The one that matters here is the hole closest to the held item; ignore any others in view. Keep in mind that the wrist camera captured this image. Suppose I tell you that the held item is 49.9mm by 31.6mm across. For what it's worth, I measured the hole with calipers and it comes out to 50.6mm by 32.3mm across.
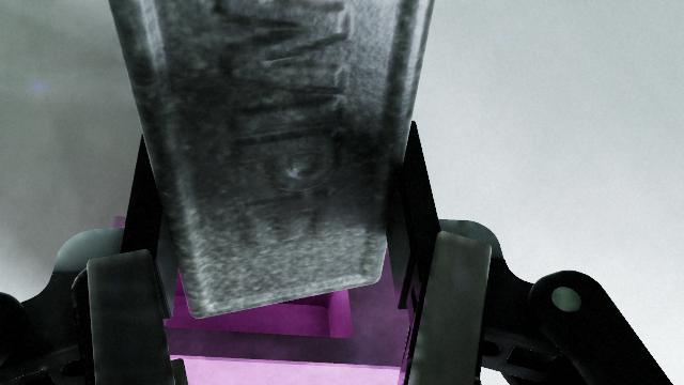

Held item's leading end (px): x=277, y=254
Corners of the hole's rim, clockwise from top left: x=174, y=239, x=342, y=253, x=354, y=338, x=159, y=326
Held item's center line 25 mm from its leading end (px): x=275, y=195
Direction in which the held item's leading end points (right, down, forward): [-0.06, 0.64, 0.77]
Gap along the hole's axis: 11.7 mm
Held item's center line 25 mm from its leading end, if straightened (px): x=292, y=182
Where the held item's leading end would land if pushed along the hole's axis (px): x=271, y=283

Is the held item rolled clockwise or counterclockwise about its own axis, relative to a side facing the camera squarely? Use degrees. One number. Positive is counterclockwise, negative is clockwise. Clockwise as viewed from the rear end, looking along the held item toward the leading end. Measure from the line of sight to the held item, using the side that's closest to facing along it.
+10

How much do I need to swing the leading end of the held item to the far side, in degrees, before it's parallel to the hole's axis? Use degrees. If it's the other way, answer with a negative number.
-13

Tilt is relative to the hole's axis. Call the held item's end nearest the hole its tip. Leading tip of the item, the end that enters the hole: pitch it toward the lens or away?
Toward the lens

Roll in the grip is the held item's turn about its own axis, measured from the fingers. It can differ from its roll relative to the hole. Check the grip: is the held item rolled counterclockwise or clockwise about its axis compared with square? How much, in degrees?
11° counterclockwise

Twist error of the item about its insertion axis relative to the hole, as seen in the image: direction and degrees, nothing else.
counterclockwise 11°

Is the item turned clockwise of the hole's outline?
No.

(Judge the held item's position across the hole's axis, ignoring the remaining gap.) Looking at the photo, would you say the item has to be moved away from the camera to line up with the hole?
No

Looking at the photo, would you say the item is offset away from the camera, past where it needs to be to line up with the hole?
Yes
